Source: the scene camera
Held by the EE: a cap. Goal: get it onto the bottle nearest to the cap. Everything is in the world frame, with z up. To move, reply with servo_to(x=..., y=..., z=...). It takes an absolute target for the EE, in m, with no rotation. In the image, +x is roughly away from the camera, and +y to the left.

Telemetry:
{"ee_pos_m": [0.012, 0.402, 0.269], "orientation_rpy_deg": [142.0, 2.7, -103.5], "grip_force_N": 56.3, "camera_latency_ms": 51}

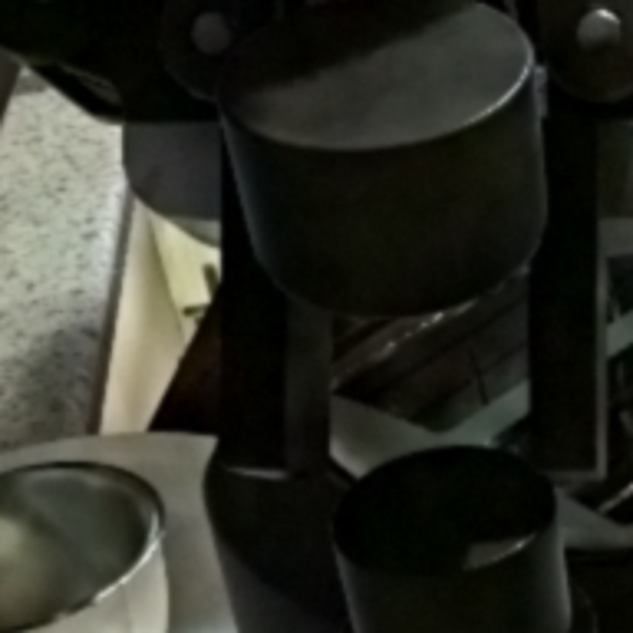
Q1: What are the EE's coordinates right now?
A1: [0.012, 0.402, 0.269]
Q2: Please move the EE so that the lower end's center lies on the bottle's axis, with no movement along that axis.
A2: servo_to(x=0.000, y=0.403, z=0.269)
